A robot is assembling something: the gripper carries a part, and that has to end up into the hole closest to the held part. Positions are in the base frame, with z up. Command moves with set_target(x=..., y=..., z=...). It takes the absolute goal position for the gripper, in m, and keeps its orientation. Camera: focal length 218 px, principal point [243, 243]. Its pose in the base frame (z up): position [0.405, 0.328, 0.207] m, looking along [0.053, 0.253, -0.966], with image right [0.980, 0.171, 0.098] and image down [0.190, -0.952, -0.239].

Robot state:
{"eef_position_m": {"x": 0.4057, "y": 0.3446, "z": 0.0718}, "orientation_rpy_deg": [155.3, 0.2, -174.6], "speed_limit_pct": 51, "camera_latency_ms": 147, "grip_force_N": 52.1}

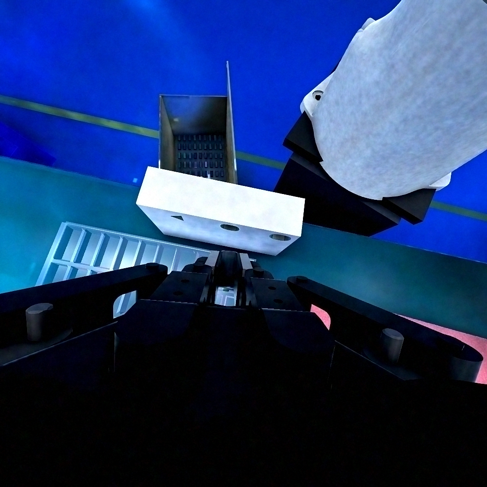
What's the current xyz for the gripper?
{"x": 0.4057, "y": 0.3446, "z": 0.0718}
